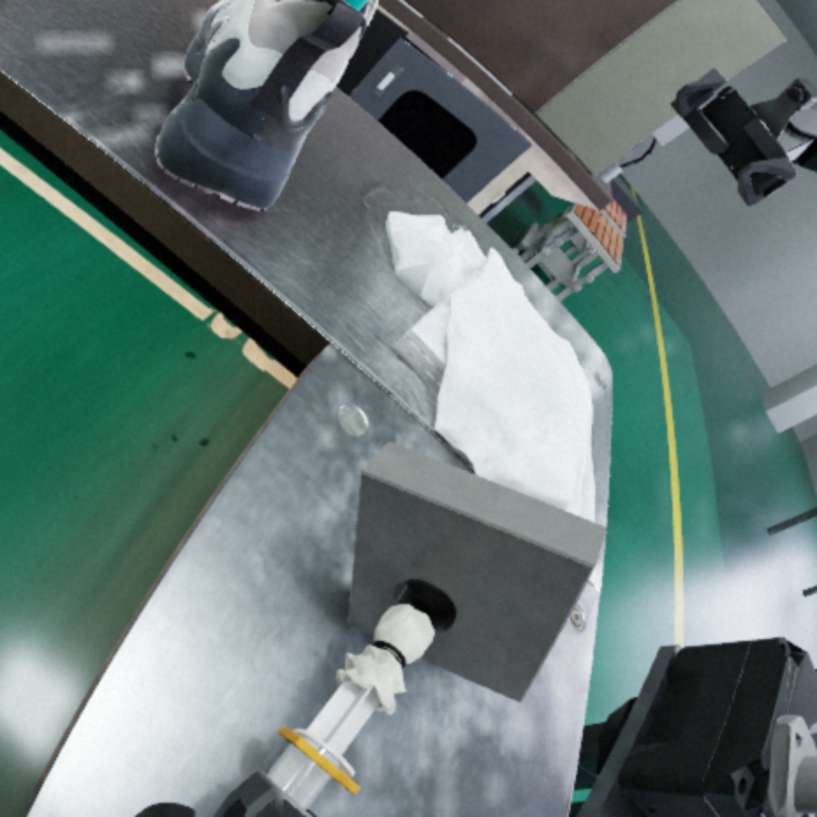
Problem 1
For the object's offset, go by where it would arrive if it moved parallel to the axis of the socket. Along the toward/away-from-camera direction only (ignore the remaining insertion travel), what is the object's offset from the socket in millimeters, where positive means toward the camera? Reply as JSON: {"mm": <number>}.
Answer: {"mm": -2.8}
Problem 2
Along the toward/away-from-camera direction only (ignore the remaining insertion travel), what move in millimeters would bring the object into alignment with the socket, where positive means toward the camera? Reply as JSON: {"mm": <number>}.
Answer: {"mm": 2.8}
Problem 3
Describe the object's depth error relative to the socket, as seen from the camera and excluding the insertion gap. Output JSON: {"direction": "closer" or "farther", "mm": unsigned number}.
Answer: {"direction": "farther", "mm": 2.8}
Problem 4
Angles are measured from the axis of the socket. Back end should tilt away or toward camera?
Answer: toward
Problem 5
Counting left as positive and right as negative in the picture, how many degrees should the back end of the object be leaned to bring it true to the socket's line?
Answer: -4°
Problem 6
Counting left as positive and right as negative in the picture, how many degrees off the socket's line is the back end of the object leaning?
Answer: 4°
